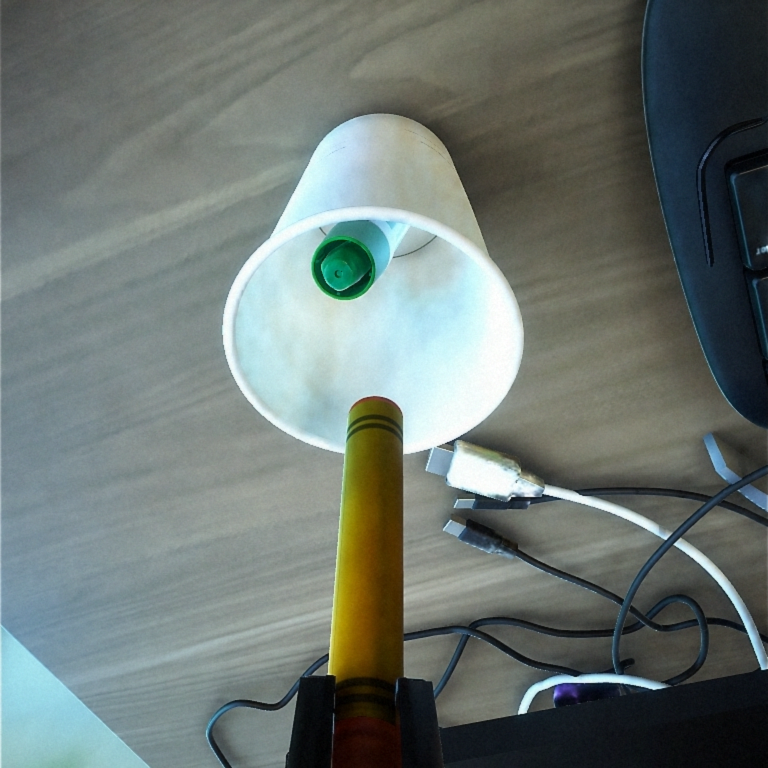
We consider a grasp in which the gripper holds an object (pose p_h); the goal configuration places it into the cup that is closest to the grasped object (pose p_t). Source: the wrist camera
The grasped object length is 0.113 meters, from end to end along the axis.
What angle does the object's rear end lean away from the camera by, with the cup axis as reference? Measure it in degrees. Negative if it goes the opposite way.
-1
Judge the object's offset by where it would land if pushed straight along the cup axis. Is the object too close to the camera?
No.
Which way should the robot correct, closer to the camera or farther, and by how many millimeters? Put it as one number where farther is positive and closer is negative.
-11.6 mm
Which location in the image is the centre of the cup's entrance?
(371, 346)
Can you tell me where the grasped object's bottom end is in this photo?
(375, 416)
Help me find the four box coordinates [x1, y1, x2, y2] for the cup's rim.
[233, 222, 510, 449]
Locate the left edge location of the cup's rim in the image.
(231, 340)
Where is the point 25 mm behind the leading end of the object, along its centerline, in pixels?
(373, 476)
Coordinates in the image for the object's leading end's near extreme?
(376, 394)
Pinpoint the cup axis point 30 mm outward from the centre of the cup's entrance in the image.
(368, 412)
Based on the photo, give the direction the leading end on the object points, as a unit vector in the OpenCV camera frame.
[0.02, -0.61, 0.79]
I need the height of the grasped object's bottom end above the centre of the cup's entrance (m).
0.0180
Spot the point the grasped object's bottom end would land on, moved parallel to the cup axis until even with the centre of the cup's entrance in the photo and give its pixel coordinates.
(377, 377)
